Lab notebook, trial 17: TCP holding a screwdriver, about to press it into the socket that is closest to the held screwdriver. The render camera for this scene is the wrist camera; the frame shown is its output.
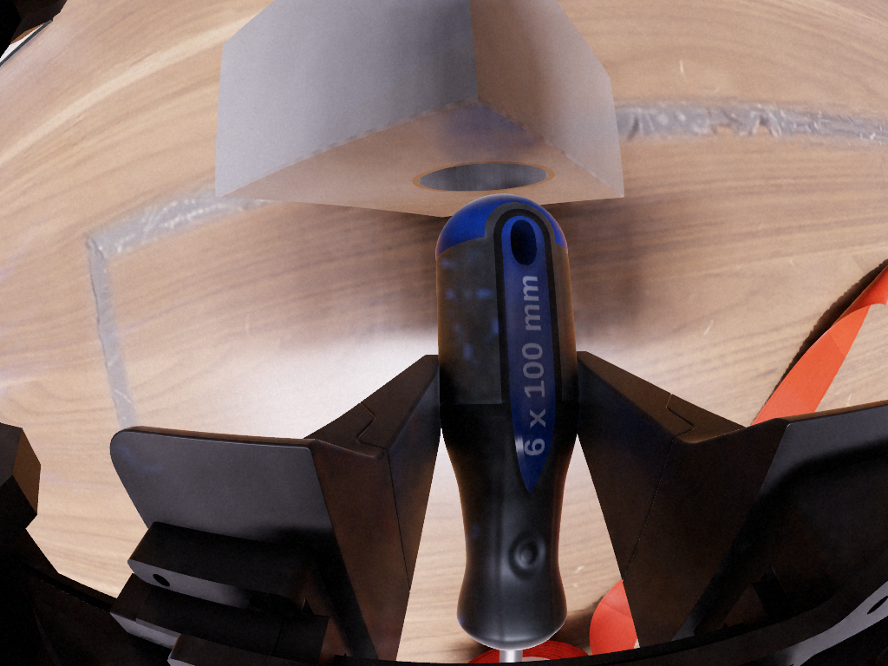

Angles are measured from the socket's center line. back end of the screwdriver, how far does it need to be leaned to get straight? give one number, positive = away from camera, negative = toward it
+18°

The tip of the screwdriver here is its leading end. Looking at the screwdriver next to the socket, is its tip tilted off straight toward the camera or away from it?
Its tip is tilted off away from the camera.

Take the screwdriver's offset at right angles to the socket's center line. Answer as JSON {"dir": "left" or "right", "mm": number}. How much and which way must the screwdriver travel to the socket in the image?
{"dir": "left", "mm": 3}

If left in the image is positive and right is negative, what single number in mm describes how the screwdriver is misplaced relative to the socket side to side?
-3 mm

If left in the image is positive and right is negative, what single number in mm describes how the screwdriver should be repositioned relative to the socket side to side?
+3 mm
